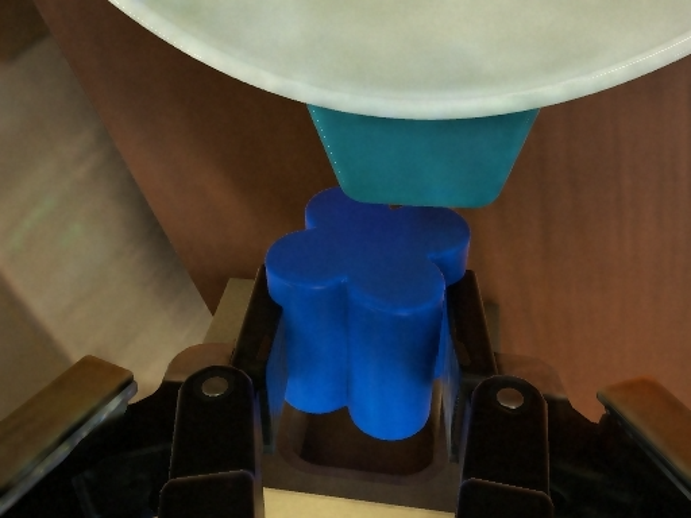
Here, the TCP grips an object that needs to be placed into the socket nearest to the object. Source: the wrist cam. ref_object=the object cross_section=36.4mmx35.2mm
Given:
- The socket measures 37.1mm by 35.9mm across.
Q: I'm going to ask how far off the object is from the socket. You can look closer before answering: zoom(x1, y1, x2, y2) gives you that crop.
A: zoom(210, 108, 620, 518)
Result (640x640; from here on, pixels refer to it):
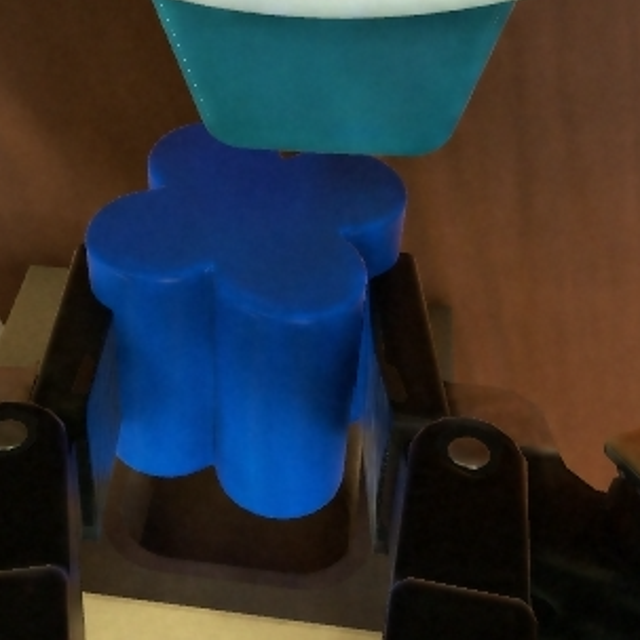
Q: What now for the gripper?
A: Roll the object 15.2 degrees counterclockwise, as seen from its rear end. Then slide it straight in.
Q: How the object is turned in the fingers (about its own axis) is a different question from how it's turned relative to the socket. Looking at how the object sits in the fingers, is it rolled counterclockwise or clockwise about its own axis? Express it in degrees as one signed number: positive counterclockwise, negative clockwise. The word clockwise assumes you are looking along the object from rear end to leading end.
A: -20.6
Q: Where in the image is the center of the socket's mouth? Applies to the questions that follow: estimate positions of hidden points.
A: [245, 468]
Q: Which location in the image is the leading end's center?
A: [245, 407]
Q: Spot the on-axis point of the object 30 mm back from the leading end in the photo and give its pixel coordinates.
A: [248, 264]
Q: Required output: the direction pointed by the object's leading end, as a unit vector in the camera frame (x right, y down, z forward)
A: [0.01, 0.76, 0.65]
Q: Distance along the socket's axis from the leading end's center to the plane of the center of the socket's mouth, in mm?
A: 14.7 mm
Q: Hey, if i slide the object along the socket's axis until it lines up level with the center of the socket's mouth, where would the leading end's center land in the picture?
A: [244, 466]
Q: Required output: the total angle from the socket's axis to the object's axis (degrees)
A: 0.2 degrees
